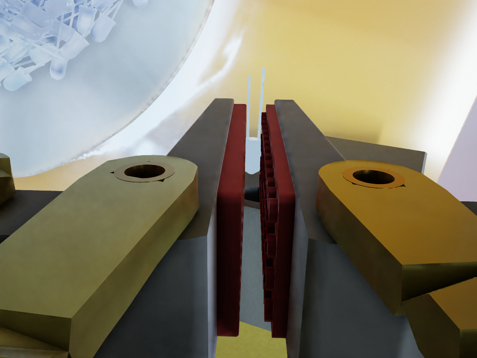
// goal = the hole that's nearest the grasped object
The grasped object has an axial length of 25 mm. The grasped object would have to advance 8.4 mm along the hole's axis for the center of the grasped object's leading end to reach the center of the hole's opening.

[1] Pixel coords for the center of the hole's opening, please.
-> (257, 194)
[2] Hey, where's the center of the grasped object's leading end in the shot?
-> (251, 173)
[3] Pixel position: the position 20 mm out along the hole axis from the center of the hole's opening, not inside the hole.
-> (262, 120)
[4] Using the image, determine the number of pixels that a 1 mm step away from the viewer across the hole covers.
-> 1.6
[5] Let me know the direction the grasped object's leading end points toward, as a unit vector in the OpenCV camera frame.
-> [-0.05, 0.97, 0.22]
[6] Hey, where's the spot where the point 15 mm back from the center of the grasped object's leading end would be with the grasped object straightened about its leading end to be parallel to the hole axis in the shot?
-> (254, 113)
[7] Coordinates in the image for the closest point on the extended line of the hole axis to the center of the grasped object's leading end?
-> (259, 164)
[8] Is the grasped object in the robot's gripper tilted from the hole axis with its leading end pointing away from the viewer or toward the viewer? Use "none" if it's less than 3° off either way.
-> toward
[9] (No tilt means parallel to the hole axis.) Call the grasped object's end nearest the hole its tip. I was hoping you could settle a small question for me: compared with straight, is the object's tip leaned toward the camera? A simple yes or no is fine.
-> Yes
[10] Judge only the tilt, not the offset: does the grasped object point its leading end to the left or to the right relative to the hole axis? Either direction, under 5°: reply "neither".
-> neither
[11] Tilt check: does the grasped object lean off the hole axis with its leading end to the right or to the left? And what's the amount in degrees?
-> 0°
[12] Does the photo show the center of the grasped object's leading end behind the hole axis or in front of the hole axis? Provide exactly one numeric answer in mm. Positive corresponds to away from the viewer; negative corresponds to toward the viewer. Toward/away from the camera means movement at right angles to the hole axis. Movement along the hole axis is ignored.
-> -6.4
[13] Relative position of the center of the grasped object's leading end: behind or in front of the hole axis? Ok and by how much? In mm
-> 6.4 mm in front
